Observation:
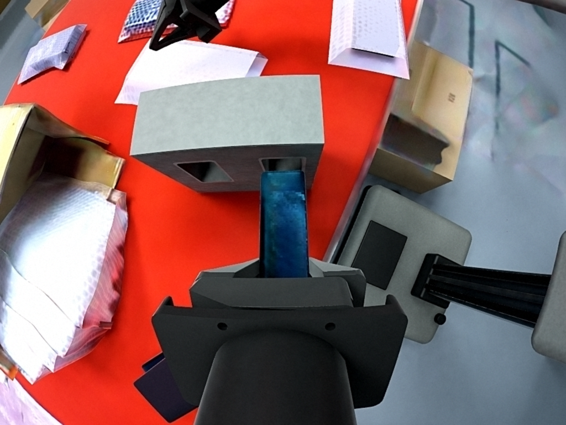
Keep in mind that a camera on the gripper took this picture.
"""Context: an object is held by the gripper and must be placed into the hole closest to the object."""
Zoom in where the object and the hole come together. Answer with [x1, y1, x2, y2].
[220, 110, 390, 280]
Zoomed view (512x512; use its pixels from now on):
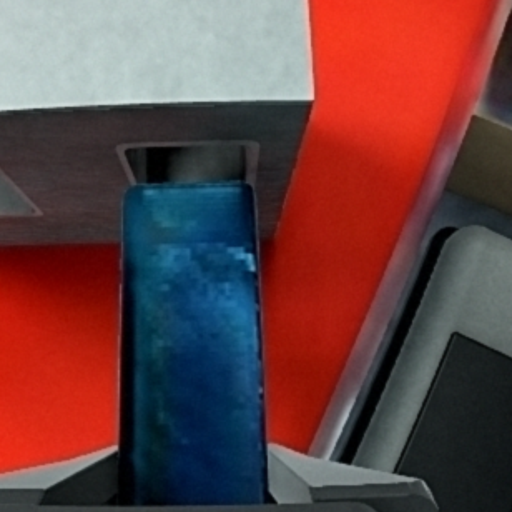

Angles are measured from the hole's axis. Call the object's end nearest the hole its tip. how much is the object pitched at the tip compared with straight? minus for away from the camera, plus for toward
-15°

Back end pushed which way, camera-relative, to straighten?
Away from the camera.

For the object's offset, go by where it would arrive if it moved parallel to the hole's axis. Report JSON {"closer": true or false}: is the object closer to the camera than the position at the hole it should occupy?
{"closer": true}

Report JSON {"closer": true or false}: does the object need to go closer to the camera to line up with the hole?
{"closer": false}

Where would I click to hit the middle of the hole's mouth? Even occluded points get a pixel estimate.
[192, 181]

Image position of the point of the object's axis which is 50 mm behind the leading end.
[196, 406]

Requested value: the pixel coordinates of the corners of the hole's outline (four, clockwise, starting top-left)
[122, 147], [252, 144], [246, 208], [147, 210]

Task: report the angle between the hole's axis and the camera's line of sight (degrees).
75°

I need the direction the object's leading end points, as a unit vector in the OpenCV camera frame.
[-0.01, -0.93, 0.36]

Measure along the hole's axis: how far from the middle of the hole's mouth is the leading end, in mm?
20.6 mm

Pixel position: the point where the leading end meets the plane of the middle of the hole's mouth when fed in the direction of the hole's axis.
[193, 170]

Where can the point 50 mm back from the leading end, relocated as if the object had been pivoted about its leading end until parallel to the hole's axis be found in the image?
[196, 412]
